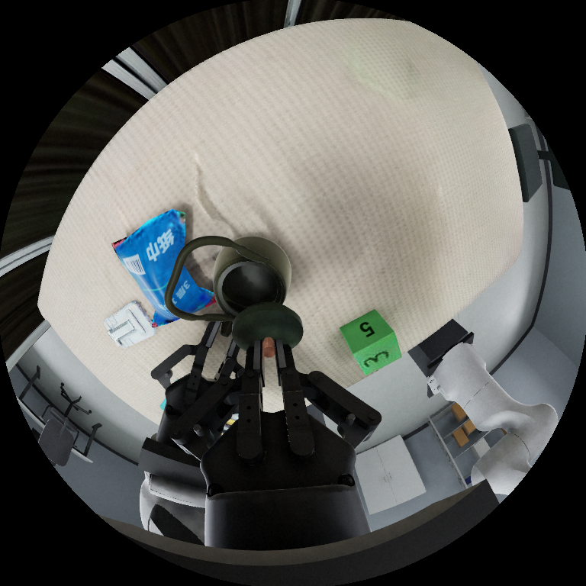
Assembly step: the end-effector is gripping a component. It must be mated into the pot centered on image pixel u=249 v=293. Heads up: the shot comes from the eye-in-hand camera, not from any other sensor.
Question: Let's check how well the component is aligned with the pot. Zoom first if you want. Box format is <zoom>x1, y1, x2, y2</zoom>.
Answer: <zoom>150, 230, 320, 400</zoom>
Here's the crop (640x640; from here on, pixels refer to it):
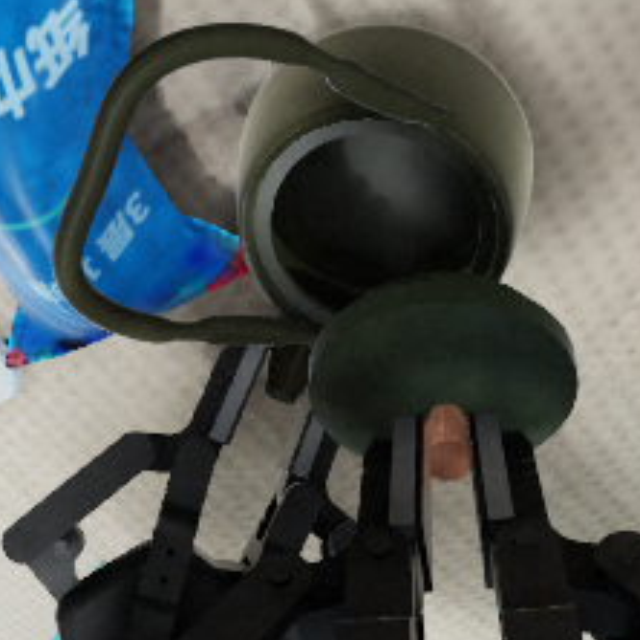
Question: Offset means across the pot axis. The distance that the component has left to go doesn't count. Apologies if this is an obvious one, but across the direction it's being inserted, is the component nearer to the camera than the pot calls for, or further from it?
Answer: further
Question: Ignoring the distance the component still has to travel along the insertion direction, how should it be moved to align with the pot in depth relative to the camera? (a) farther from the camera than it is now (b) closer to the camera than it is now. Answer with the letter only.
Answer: b
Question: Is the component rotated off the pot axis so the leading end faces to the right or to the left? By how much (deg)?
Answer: 2° left
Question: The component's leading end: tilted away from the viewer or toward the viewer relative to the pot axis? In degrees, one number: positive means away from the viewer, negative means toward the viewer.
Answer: -13
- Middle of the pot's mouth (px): (373, 240)
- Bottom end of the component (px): (441, 353)
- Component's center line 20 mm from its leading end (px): (445, 415)
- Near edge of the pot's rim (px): (379, 118)
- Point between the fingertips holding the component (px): (449, 462)
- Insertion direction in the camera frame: [-0.12, -0.44, 0.89]
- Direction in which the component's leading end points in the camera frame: [-0.12, -0.63, 0.77]
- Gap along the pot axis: 27 mm
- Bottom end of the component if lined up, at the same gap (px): (365, 290)
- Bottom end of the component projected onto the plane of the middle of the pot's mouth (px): (440, 299)
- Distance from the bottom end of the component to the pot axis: 26 mm
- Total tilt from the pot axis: 13°
